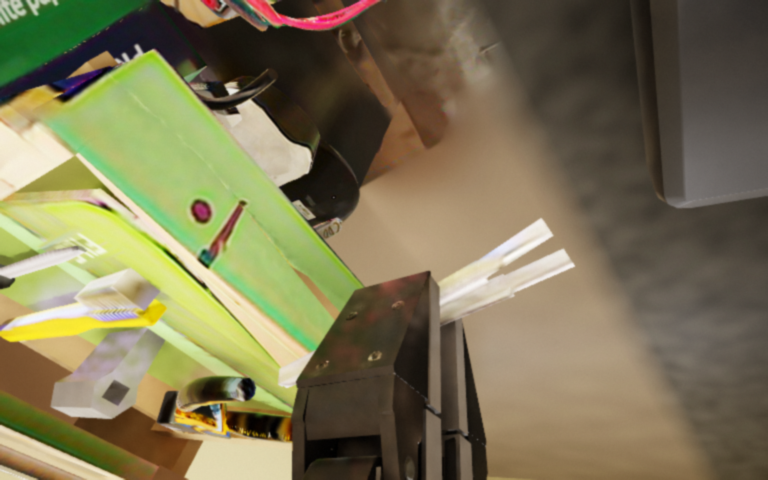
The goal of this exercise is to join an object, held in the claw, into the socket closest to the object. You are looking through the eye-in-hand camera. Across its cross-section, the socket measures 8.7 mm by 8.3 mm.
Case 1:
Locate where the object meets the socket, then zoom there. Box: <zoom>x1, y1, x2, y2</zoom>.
<zoom>20, 140, 360, 480</zoom>
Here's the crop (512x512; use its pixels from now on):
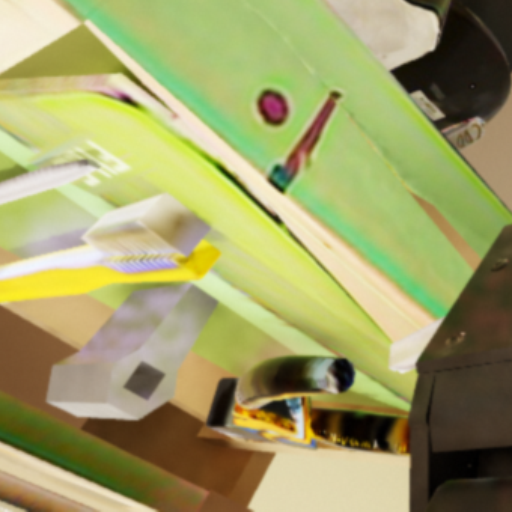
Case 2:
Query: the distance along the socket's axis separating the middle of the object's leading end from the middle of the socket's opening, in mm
100 mm
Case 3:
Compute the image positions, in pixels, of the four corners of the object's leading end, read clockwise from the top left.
[390, 344], [401, 351], [399, 374], [387, 367]
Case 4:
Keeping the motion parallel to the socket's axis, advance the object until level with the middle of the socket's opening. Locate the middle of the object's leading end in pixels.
[168, 366]
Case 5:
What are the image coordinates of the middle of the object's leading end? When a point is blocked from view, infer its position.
[395, 359]
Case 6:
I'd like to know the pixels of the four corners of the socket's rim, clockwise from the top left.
[141, 360], [165, 374], [147, 400], [122, 387]
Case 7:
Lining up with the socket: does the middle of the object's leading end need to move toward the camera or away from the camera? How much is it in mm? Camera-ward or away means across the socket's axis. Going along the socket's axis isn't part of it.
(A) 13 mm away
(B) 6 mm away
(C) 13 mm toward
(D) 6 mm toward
D
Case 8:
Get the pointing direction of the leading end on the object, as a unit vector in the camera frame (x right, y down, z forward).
[-0.84, 0.46, 0.28]
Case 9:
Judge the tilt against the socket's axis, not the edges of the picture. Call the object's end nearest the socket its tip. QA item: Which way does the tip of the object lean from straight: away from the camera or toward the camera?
The tip leans 8° toward the camera.
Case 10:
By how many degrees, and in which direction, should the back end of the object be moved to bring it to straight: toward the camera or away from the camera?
8°, toward the camera
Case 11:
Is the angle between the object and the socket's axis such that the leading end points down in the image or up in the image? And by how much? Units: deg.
Down, 19 deg
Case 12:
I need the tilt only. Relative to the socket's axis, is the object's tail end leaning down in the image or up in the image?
Up
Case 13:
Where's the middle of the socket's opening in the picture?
[144, 380]
